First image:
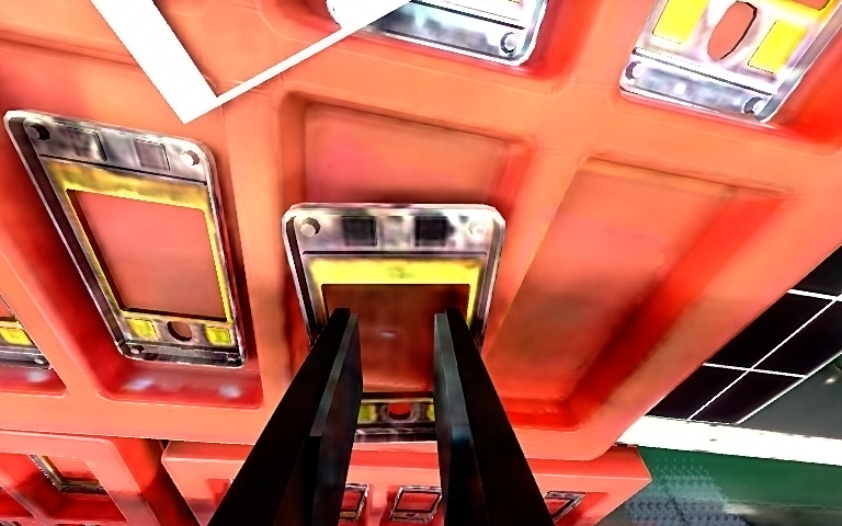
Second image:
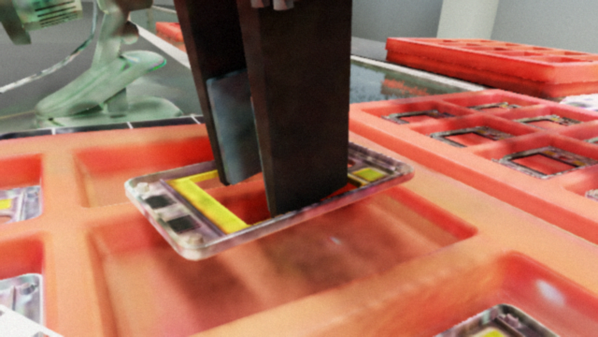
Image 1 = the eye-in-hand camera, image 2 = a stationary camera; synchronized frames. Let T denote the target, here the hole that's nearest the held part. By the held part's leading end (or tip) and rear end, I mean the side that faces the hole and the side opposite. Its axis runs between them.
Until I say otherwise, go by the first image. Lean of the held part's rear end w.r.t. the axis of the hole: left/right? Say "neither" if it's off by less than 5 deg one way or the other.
neither

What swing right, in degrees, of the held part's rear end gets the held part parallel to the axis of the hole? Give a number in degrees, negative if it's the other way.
0.0

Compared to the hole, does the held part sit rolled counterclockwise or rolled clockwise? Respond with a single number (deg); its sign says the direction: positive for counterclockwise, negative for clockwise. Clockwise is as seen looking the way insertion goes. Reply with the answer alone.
9.1
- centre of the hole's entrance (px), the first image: [382, 314]
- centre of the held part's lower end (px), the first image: [398, 348]
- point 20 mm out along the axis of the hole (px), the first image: [376, 361]
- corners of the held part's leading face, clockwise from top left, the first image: [282, 199], [504, 202], [462, 429], [337, 432]
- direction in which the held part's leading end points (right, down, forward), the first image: [-0.03, -0.55, 0.84]
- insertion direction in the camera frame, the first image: [-0.03, -0.55, 0.84]
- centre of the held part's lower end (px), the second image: [282, 186]
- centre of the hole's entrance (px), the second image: [289, 229]
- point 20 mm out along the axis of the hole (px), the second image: [292, 178]
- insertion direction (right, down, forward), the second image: [-0.05, 0.92, 0.39]
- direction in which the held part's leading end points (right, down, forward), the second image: [-0.06, 0.92, 0.39]
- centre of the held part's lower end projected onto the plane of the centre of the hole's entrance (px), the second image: [280, 221]
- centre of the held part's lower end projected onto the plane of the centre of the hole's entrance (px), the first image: [399, 315]
